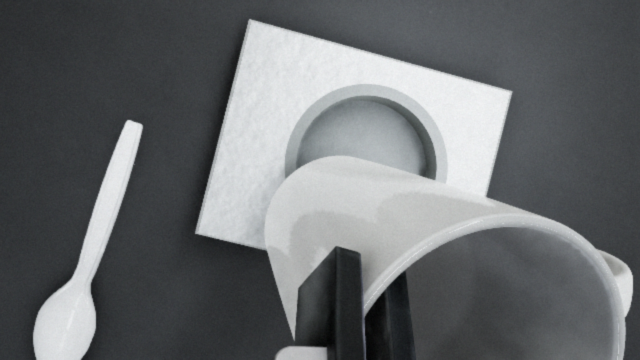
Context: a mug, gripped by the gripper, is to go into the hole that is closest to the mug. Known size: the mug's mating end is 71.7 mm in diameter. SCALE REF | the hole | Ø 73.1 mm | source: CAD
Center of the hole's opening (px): [367, 166]
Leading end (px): [334, 225]
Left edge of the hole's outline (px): [295, 166]
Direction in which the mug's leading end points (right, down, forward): [-0.27, -0.21, 0.94]
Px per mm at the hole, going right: 1.9
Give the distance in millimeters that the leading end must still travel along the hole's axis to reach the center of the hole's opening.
Can't tell exactly when looking along the axis: roughly 13 to 41 mm. A look from the side would settle it.
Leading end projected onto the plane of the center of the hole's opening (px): [331, 222]
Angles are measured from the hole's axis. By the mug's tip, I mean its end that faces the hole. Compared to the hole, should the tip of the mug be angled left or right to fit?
Right.
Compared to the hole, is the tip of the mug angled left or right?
Left.
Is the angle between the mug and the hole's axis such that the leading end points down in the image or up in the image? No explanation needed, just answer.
Up
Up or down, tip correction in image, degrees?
Down 11°
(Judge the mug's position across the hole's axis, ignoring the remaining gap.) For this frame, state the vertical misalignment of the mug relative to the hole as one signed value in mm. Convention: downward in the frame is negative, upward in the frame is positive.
-28 mm
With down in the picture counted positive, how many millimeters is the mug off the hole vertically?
28 mm
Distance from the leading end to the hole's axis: 34 mm
